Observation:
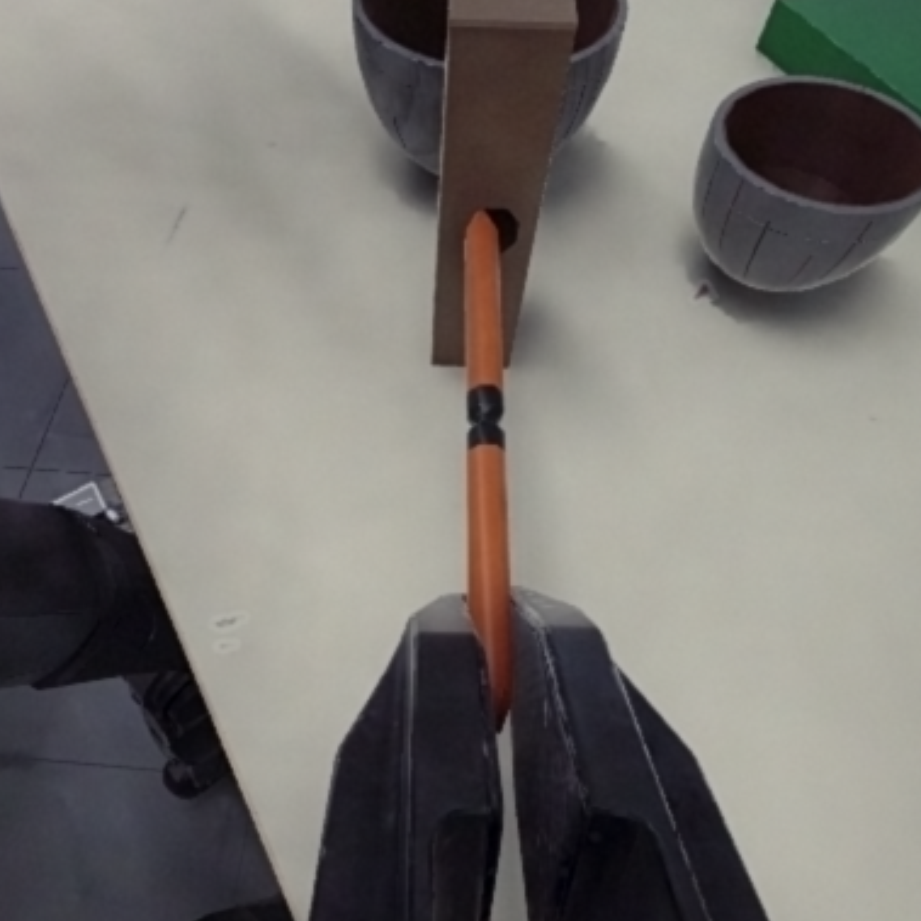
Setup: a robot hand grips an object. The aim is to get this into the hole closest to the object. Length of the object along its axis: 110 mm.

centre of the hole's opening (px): [493, 231]
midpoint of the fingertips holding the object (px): [485, 610]
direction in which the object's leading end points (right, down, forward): [0.03, -0.92, 0.40]
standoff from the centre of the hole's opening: 2.6 mm
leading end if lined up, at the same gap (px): [494, 239]
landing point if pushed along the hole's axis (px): [480, 208]
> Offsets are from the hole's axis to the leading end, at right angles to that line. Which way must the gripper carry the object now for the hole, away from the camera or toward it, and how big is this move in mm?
Away from the camera, 5.6 mm.
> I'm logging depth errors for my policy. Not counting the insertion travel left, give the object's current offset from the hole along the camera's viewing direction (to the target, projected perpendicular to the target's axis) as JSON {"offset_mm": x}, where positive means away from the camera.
{"offset_mm": -5.6}
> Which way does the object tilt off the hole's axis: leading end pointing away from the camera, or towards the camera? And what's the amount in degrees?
towards, 1 degree
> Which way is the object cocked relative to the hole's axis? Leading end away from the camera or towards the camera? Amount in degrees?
towards, 1 degree
